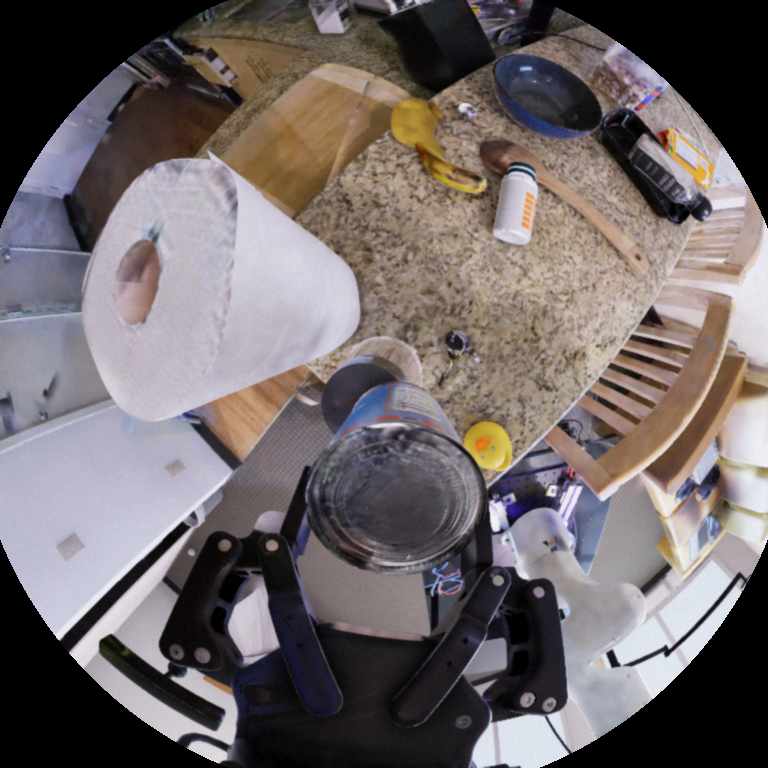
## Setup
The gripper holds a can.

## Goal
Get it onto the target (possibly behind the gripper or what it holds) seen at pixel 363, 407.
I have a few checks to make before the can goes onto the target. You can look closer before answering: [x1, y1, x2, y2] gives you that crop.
[310, 280, 630, 600]
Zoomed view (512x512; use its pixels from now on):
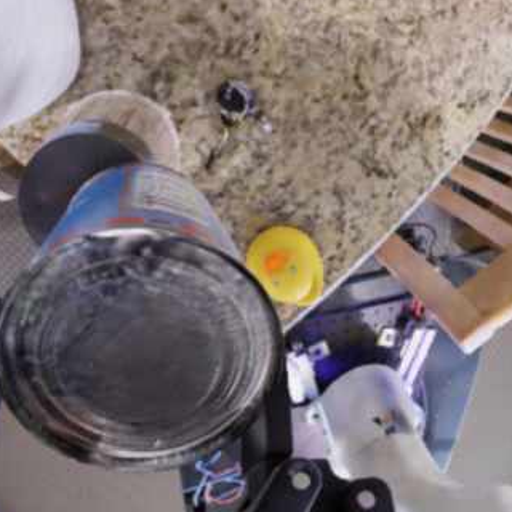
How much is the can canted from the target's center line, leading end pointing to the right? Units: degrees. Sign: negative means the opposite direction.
-2
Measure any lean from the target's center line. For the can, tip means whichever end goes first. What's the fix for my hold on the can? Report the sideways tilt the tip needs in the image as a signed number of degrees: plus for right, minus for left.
2°
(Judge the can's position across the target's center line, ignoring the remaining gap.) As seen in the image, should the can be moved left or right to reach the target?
Left
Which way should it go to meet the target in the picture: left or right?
Left
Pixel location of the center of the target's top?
(84, 204)
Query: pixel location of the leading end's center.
(140, 240)
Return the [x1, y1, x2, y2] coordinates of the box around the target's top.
[16, 133, 155, 269]
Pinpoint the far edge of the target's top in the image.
(63, 264)
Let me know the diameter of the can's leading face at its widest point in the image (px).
156 px
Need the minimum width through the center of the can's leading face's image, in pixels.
148 px
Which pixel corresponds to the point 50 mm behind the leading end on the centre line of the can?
(139, 279)
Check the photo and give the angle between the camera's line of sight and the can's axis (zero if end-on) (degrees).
17°
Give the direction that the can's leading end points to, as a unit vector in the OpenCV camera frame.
[0.05, -0.14, 0.99]
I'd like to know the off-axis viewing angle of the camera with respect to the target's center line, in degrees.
20°
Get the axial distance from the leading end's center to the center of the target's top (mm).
13.6 mm
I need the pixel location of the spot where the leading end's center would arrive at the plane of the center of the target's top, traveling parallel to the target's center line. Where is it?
(142, 230)
